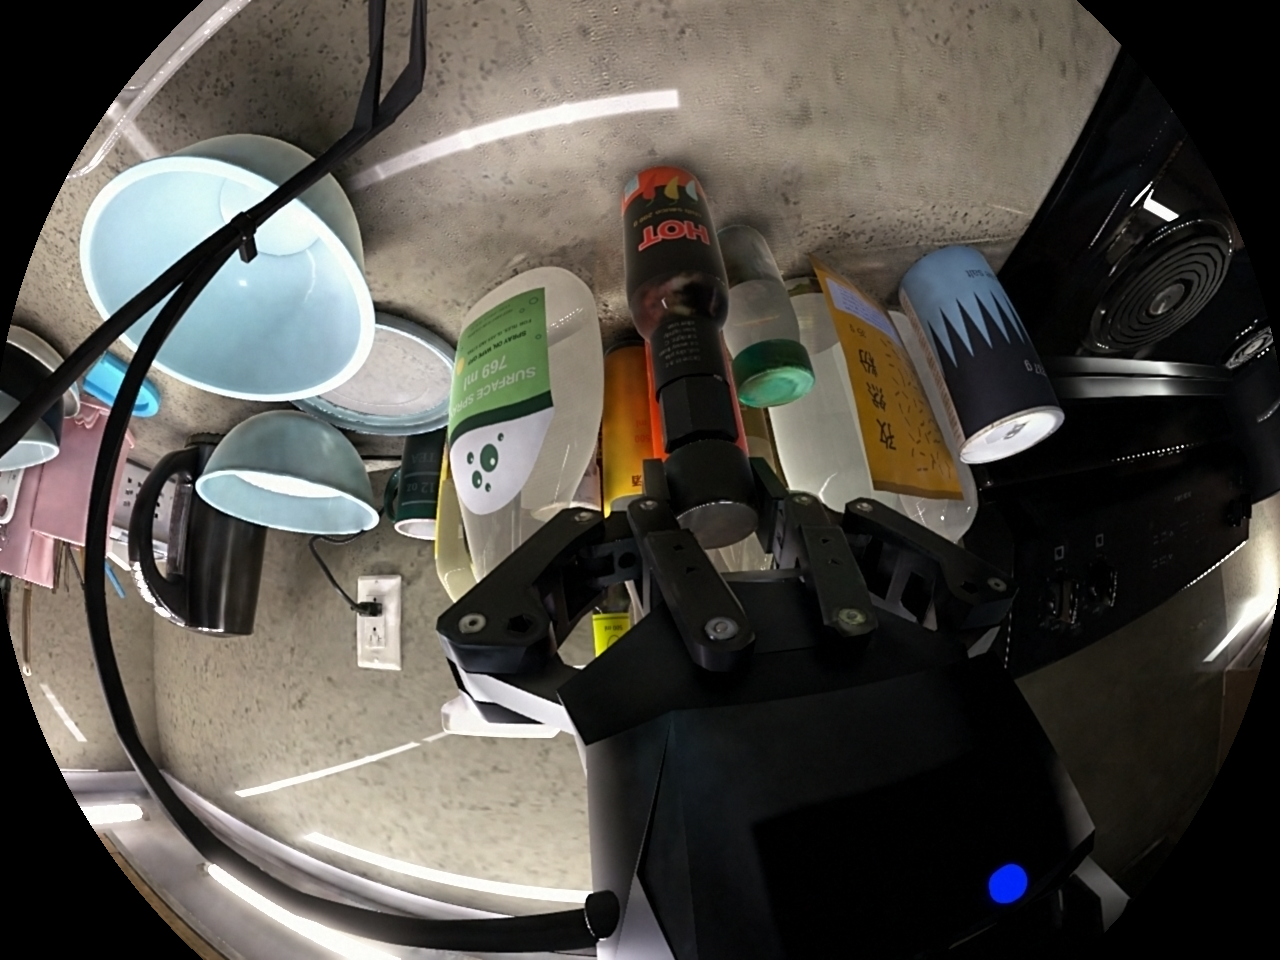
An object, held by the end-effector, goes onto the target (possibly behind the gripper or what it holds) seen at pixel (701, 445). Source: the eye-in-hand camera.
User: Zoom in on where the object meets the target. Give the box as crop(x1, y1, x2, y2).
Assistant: crop(630, 390, 790, 550)
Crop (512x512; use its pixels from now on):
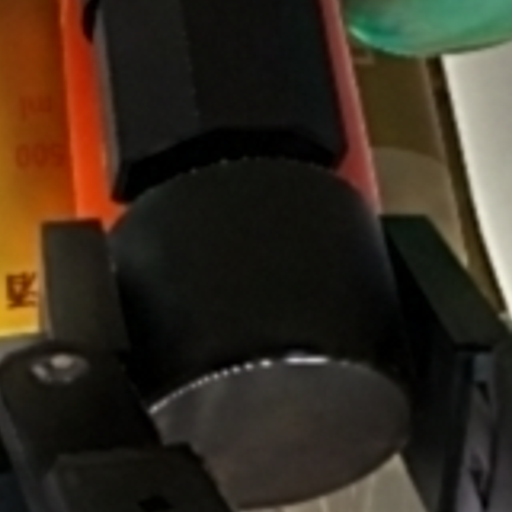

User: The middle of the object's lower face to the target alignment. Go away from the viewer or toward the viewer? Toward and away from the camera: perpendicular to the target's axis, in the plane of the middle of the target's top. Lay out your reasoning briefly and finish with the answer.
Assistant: Leading end at (238, 255), target at (227, 176)
Gap along the axis ≈ 8.7 mm
Pushed straight on, it lands at (228, 188)
Its miss has a component of 12.4 px away from the viewer
Scale that way ≈ 3.28 px/mm
Offset = 12.4 / 3.28 = 3.8 mm
Answer: Toward

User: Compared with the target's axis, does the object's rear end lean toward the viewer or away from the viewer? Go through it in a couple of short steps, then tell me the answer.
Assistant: If it were straight, the object would be seen about 70° from end-on
It's seen about 52° from end-on
Its rear end leans 70 - 52 = 18° toward the viewer, so its leading end points away from the viewer
Answer: Toward
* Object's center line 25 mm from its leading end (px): (270, 437)
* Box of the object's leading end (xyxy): [95, 156, 379, 340]
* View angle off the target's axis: 67 degrees
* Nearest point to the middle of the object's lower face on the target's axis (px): (237, 244)
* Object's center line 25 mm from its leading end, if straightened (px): (265, 463)
